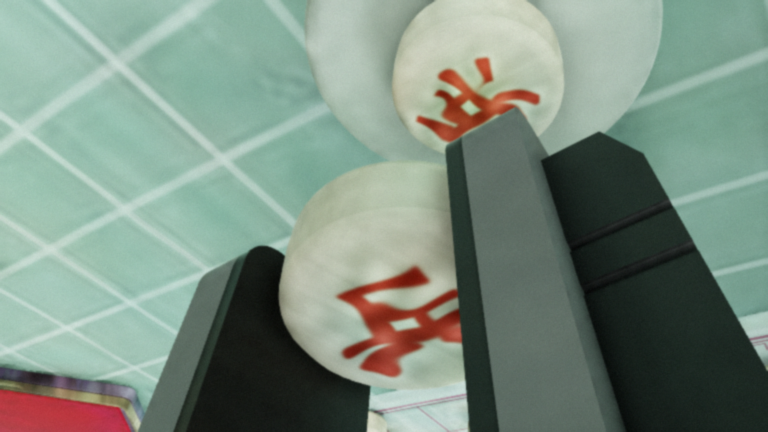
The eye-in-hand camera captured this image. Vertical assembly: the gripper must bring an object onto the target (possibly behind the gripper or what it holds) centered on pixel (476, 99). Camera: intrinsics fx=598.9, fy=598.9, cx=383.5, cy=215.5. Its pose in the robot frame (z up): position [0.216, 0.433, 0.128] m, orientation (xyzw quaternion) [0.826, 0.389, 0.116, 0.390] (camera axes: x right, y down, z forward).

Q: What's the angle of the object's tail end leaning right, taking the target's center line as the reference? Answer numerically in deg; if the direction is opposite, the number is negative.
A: 4

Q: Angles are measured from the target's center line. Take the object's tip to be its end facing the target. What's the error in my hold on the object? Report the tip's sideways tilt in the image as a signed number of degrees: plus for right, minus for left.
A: -4°

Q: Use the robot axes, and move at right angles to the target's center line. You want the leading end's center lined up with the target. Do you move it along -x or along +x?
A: +x

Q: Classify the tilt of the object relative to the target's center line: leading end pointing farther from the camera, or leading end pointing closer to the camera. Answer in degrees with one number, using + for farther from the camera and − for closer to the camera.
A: 9

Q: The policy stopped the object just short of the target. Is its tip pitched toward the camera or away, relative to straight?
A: Its tip is pitched away from the camera.

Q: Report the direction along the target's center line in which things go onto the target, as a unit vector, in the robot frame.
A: [0.00, 0.00, -1.00]

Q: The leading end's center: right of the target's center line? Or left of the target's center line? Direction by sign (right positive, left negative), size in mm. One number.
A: -7.4

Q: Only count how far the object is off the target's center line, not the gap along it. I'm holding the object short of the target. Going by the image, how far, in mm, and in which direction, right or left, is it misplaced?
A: 7.4 mm, left

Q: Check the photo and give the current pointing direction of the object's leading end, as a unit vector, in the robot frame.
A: [0.07, -0.15, -0.99]

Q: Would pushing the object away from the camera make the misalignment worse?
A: No

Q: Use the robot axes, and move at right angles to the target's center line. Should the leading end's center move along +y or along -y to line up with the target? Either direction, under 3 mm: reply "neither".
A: +y

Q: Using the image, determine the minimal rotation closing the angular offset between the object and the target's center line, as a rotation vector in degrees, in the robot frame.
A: [9, 4, 0]
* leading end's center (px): (406, 249)
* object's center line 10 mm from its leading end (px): (405, 319)
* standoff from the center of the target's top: 31.0 mm
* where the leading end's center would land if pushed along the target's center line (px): (425, 83)
